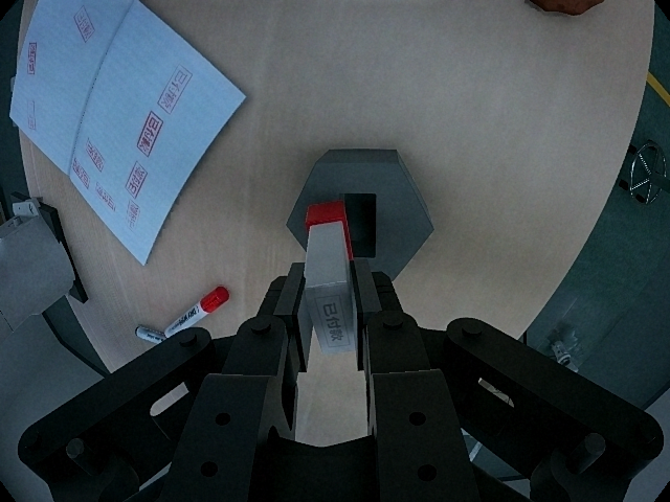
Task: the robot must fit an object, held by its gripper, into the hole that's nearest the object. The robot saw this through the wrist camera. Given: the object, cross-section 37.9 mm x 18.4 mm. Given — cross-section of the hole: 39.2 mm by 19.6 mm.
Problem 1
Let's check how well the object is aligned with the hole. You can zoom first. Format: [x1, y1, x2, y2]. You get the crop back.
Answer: [200, 100, 440, 340]
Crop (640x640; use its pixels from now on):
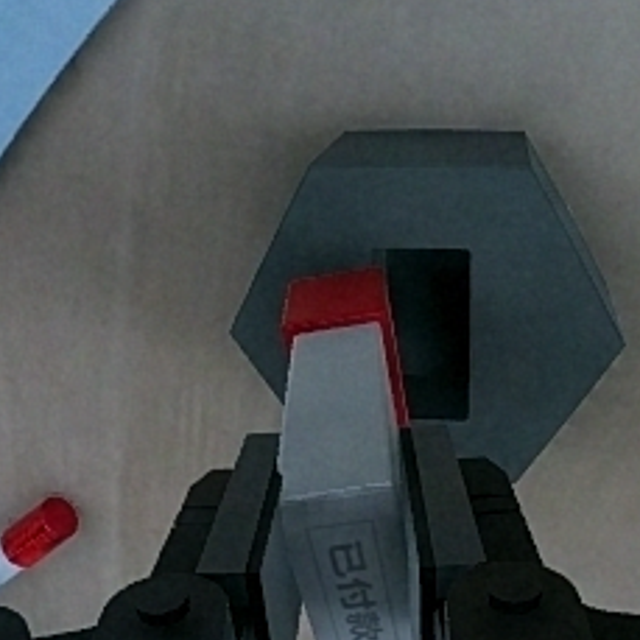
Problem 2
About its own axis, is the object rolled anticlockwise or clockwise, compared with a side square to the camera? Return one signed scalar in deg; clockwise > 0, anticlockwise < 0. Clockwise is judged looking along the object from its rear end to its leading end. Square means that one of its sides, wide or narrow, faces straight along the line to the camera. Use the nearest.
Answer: -9
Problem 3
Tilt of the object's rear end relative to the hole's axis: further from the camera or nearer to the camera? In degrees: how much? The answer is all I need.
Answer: 3° nearer
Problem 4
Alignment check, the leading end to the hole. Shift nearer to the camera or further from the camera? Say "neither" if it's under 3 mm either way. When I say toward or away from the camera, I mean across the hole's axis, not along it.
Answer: nearer
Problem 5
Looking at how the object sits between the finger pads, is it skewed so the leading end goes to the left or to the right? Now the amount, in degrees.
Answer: 1° left
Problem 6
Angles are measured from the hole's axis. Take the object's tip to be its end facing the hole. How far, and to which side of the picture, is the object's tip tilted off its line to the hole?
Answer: 10° to the left
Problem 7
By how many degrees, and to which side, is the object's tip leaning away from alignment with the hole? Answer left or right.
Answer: 10 degrees, left
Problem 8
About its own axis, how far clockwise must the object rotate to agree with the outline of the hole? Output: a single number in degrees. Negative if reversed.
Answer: 7
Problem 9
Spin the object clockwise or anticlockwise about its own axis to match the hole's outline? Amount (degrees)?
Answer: 7° clockwise
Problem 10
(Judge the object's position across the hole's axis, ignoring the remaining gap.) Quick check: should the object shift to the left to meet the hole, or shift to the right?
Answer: It should shift to the right.
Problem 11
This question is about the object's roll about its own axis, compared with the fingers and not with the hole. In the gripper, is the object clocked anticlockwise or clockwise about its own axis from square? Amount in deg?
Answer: 7° anticlockwise
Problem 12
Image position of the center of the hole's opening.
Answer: (422, 338)
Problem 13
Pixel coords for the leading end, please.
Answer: (352, 358)
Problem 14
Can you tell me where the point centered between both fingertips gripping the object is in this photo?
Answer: (350, 512)
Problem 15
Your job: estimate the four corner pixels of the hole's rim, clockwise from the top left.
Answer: (370, 247), (470, 249), (468, 421), (378, 417)
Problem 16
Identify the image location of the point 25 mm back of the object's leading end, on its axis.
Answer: (353, 425)
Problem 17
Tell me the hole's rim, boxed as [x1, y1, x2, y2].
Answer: [370, 247, 470, 421]
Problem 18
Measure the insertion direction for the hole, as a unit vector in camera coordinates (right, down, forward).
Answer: [0.17, -0.51, 0.84]
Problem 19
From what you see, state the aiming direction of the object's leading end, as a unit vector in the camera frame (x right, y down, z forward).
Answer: [-0.02, -0.51, 0.86]
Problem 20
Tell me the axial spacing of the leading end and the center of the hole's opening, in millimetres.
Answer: 5.8
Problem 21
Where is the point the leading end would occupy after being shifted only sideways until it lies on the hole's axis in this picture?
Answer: (419, 351)
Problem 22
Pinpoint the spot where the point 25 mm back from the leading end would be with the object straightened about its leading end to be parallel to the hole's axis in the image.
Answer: (326, 424)
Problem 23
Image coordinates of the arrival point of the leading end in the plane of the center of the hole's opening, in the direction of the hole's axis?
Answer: (357, 345)
